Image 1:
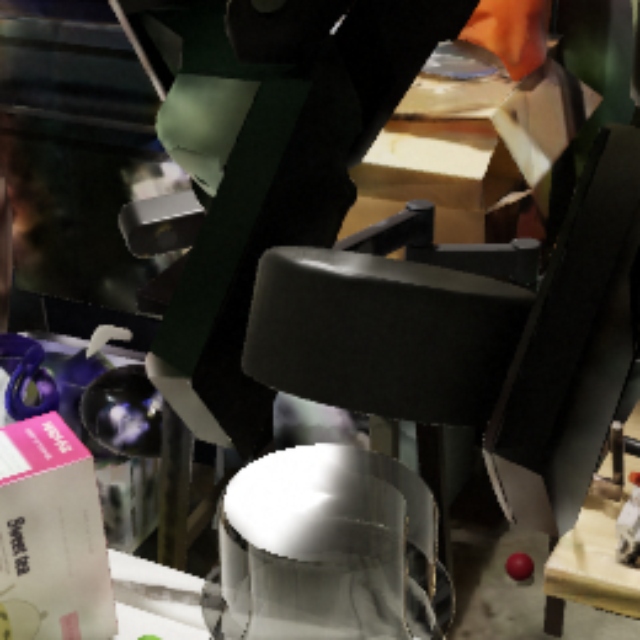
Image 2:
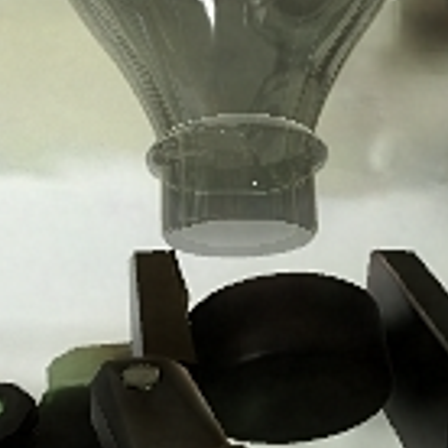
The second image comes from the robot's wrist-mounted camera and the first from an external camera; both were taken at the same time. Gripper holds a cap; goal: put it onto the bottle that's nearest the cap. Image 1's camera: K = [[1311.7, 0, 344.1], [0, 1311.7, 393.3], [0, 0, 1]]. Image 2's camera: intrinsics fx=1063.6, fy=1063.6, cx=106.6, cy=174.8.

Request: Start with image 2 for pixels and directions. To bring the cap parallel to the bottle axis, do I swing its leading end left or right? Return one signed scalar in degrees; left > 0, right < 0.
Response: -5

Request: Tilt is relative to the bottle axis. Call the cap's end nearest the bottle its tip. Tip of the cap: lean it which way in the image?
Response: Right

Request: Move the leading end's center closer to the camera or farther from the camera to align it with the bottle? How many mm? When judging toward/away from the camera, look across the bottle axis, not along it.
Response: 1 mm farther

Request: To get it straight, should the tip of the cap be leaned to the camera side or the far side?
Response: Lean it 20° to the camera side.

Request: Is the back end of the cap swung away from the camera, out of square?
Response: No
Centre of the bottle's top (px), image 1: (326, 497)
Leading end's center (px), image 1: (382, 389)
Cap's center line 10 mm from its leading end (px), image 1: (399, 296)
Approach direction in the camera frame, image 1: [0.01, 0.88, 0.48]
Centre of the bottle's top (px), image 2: (237, 240)
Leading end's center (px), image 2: (279, 326)
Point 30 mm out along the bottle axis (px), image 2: (242, 435)
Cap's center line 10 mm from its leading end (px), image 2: (288, 385)
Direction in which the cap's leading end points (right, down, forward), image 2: [-0.02, -0.77, 0.64]
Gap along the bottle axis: 14 mm
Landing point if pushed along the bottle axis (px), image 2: (276, 238)
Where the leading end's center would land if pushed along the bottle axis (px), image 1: (381, 500)
